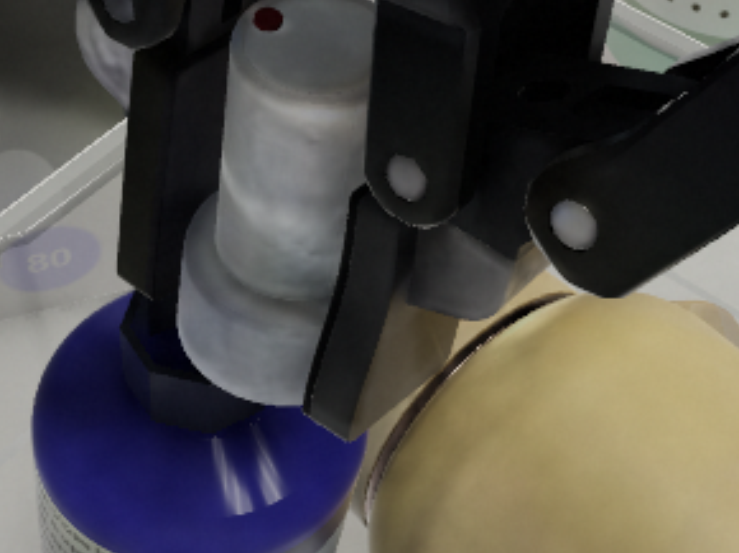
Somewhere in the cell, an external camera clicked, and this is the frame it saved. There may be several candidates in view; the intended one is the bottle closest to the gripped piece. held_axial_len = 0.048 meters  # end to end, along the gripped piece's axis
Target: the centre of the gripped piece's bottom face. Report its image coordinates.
(284, 321)
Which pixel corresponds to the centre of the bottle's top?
(200, 319)
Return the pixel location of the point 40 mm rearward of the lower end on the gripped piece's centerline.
(302, 89)
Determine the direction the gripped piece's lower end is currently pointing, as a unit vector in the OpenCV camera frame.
[-0.01, 0.59, 0.80]
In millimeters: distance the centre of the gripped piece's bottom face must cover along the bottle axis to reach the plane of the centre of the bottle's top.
12.0 mm
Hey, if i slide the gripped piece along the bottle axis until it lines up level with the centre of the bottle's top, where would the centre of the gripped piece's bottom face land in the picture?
(282, 376)
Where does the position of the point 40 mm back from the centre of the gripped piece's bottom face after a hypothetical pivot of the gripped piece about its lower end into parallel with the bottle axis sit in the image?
(293, 92)
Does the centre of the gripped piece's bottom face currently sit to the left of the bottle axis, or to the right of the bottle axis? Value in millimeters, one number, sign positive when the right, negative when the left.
11.3
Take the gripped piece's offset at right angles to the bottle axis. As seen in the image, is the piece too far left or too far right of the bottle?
Too far right
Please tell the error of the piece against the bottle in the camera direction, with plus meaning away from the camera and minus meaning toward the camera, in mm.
-9.9 mm
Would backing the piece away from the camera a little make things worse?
No
